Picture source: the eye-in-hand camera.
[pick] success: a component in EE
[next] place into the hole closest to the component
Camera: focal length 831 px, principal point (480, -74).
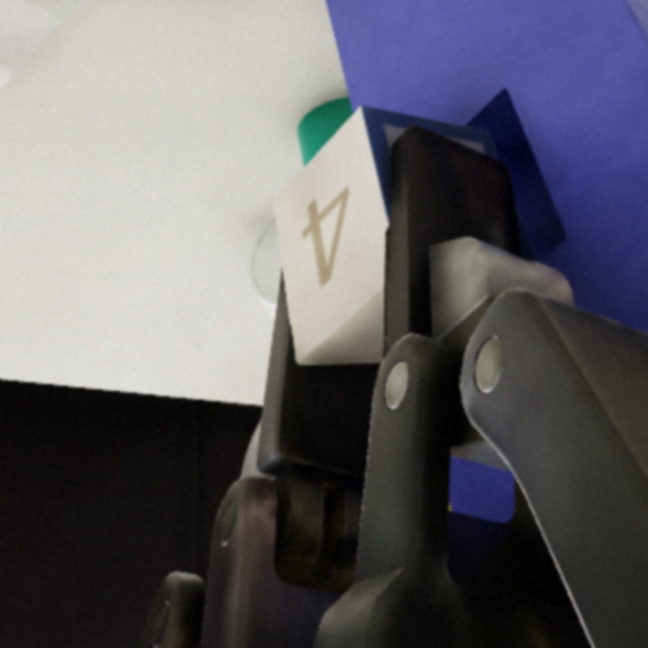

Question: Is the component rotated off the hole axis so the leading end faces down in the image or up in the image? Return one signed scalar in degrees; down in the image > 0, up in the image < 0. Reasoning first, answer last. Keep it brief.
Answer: Leading end at (465, 243)
30 mm back along its center line: (329, 231)
If it were straight, that would be at (329, 236)
The difference has a component of 5.1 px up in the image
At about 6.5 px/mm, that's 5.1 / 6.5 = 0.8 mm
Its back end leans asin(0.8 / 30) = 2° that way, so its leading end points down in the image
=> +2
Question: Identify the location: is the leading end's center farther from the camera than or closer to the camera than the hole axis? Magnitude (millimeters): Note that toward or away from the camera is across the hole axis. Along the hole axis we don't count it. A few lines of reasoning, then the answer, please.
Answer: Leading end at (465, 243), hole at (481, 203)
Gap along the axis ≈ 0.9 mm
Pushed straight in, it lands at (468, 243)
Its miss has a component of 10.1 px farther from the camera
Scale that way ≈ 3.59 px/mm
Offset = 10.1 / 3.59 = 2.8 mm
=> farther, 2.8 mm
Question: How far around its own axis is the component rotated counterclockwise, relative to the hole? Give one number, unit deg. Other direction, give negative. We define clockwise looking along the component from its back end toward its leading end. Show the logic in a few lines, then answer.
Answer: Across its leading end, its midline runs from (444, 173) to (489, 323)
Matched to the hole, that would run from (444, 173) to (488, 324)
So it's rolled about 1° counterclockwise
=> +1
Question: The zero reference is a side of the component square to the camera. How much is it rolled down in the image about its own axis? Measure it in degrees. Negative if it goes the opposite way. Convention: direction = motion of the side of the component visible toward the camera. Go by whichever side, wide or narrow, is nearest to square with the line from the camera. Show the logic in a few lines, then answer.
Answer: Across its leading end, its midline runs from (444, 173) to (489, 323)
Square to the camera, that would run from (472, 160) to (457, 332)
So it's rolled about 33° up in the image
=> -33
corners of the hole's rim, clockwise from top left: (412, 176), (505, 86), (567, 237), (455, 327)
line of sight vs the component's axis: 49 deg
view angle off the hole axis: 47 deg
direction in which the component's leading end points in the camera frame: [0.74, 0.30, 0.60]
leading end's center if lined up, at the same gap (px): (478, 203)
